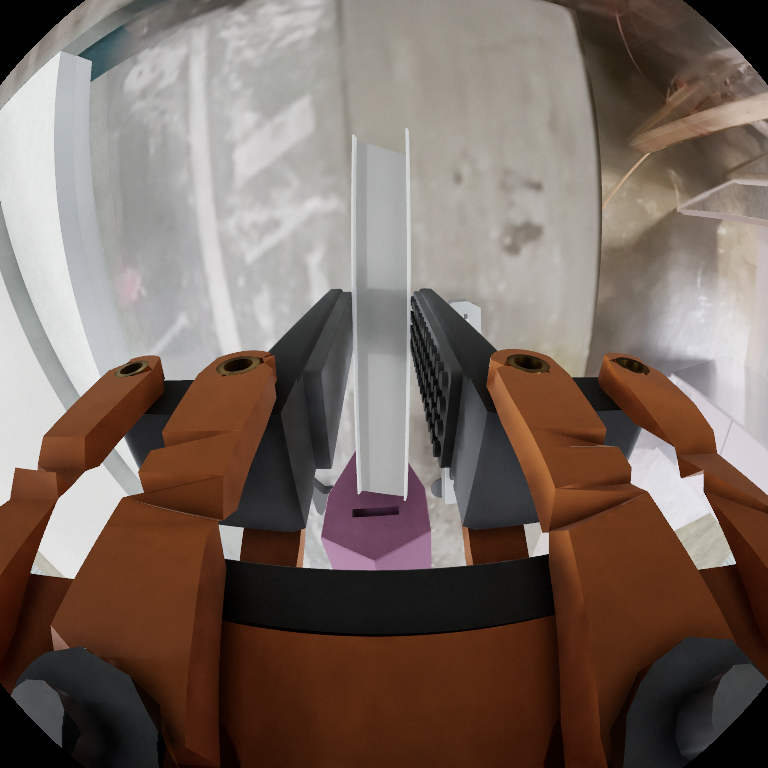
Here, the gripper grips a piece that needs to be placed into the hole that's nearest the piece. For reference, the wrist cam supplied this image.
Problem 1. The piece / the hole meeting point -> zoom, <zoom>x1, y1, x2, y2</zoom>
<zoom>200, 250, 510, 560</zoom>
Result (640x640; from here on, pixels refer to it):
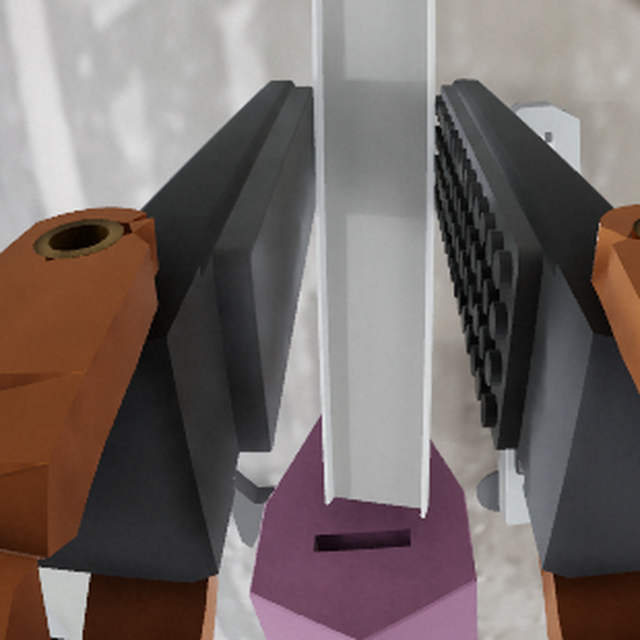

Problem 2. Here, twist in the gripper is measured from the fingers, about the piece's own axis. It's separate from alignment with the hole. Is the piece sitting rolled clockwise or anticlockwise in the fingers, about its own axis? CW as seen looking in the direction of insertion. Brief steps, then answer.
Across its leading end, its midline runs from (328, 498) to (426, 512)
Square in the fingers, that would run from (326, 505) to (427, 504)
So it's rolled about 15° clockwise
Answer: Clockwise

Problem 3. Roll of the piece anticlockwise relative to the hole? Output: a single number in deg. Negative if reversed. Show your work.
Across its leading end, its midline runs from (328, 498) to (426, 512)
Matched to the hole, that would run from (326, 505) to (427, 505)
So it's rolled about 14° clockwise
Answer: -14

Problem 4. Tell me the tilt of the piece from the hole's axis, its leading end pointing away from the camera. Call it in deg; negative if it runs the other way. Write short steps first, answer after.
If it were straight, the piece would be seen about 45° from end-on
It's seen about 56° from end-on
Its tail end leans 56 - 45 = 11° further from the camera, so its leading end points nearer to the camera
Answer: -11

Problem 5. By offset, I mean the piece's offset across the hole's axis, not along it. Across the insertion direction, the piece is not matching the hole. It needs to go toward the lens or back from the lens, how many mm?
Back from the lens, 5.8 mm.

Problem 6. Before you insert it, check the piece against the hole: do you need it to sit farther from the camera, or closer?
Farther

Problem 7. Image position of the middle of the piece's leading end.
(376, 505)

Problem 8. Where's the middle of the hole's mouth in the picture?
(361, 540)

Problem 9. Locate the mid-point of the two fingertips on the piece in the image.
(373, 147)

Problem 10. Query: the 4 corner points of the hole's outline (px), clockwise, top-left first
(314, 535), (410, 528), (410, 546), (313, 552)

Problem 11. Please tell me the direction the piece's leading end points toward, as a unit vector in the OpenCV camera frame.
[0.00, 0.96, 0.26]

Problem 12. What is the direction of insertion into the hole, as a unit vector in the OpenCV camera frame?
[0.10, 0.89, 0.44]

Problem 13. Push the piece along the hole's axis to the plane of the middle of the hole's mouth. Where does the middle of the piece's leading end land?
(384, 557)

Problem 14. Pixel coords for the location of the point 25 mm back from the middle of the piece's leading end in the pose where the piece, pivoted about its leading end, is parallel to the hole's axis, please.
(361, 403)
